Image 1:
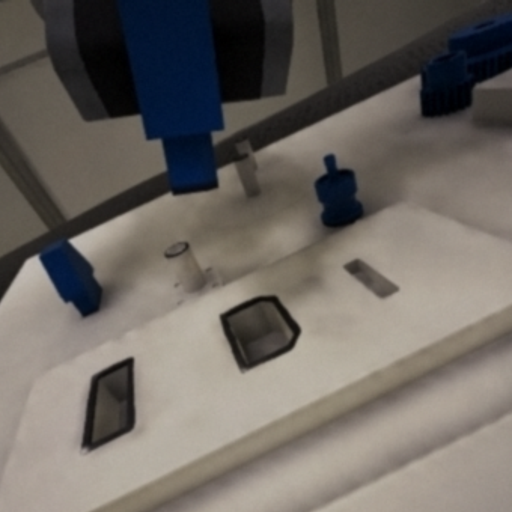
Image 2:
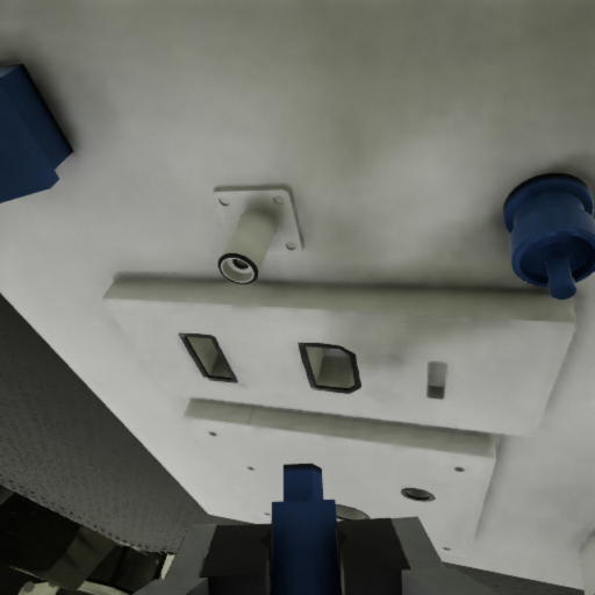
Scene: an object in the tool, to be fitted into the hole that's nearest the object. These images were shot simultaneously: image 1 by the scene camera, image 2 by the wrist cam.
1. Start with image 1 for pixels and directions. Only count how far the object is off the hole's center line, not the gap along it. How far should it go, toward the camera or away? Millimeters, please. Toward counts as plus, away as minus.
+4.5 mm
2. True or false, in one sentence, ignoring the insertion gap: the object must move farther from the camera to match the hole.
False, it must not move farther from the camera.
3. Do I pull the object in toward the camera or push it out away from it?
Pull it in toward the camera, 4.5 mm.
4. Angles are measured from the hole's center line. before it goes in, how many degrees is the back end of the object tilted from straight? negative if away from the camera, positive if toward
-7°
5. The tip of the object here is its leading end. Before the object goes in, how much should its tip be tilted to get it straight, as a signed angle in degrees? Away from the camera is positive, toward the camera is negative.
+7°
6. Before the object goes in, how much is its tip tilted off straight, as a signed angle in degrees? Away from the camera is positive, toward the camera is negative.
-7°
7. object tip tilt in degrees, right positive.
-15
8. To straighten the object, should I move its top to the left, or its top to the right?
Top to the left
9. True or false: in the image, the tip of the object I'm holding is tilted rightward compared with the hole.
False
